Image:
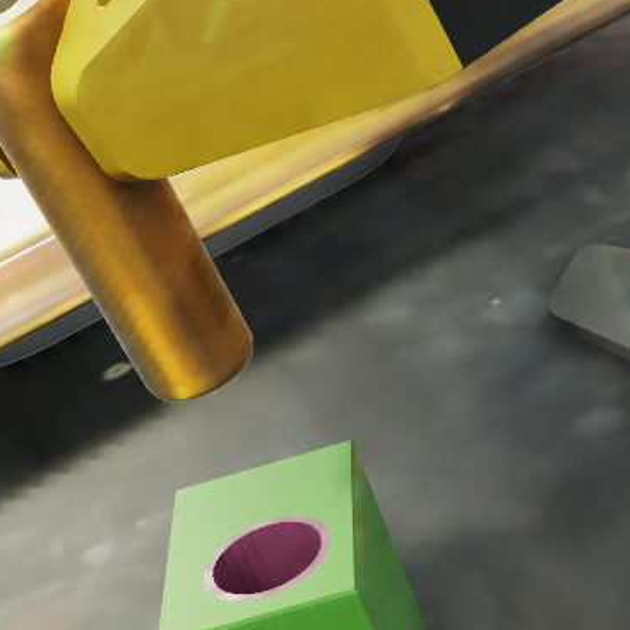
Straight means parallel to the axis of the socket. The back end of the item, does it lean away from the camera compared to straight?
No
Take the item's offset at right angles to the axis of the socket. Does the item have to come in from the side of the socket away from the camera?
No
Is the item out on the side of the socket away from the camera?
No
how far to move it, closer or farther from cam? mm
farther, 2.8 mm
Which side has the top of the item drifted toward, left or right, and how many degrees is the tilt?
Left, 5°
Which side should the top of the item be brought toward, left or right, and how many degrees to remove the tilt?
Right, 5°
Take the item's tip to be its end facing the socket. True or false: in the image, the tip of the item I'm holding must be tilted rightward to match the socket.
False
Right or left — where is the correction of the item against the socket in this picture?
Left
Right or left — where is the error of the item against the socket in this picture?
Right
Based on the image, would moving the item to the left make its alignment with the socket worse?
No
